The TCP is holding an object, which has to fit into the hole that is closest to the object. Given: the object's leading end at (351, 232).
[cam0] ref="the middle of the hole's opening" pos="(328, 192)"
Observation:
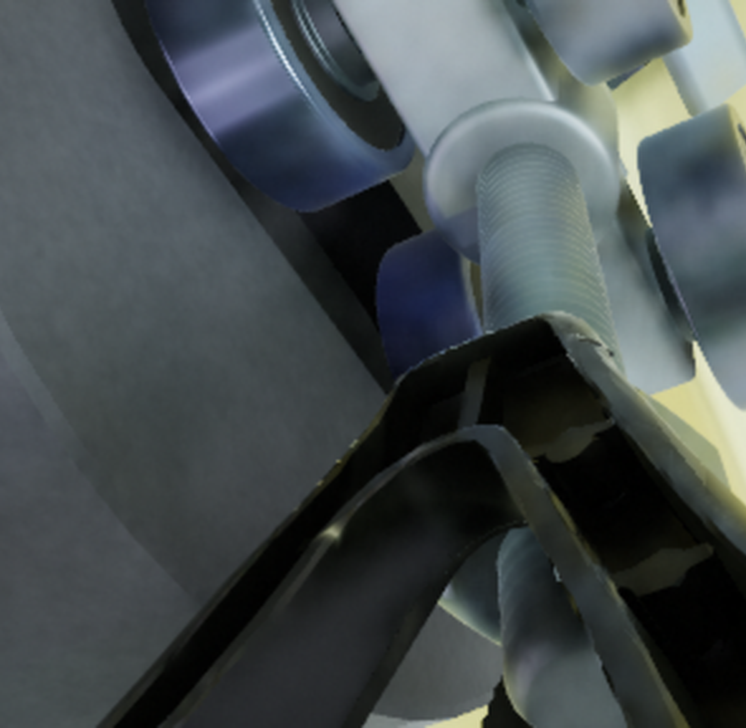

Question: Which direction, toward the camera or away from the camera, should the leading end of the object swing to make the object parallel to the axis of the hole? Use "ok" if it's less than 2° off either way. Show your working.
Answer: If it were straight, the object would be seen about 66° from end-on
It's seen about 67° from end-on
Its tail end leans 67 - 66 = 1° away from the camera, so its leading end points toward the camera
So: ok
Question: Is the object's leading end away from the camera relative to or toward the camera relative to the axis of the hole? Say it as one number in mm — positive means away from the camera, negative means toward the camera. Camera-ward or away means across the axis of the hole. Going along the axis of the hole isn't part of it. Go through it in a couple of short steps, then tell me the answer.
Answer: Leading end at (351, 232), hole at (328, 192)
Gap along the axis ≈ 1.3 mm
Pushed straight in, it lands at (342, 236)
Its miss has a component of 6.5 px toward the camera
Scale that way ≈ 3.38 px/mm
Offset = 6.5 / 3.38 = 1.9 mm
So: -1.9
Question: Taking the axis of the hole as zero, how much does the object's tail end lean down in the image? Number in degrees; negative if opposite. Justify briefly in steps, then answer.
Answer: Leading end at (351, 232)
30 mm back along its center line: (577, 132)
If it were straight, that would be at (574, 128)
The difference has a component of 5.3 px down in the image
At about 9.01 px/mm, that's 5.3 / 9.01 = 0.6 mm
Its tail end leans asin(0.6 / 30) = 1° that way, so its leading end points up in the image
So: 1
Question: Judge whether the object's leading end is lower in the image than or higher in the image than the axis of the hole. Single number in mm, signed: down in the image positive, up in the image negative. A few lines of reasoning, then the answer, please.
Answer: Leading end at (351, 232), hole at (328, 192)
Gap along the axis ≈ 1.3 mm
Pushed straight in, it lands at (342, 236)
Its miss has a component of 45.1 px down in the image
Scale that way ≈ 8.43 px/mm
Offset = 45.1 / 8.43 = 5.3 mm
So: 5.3
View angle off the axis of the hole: 66°
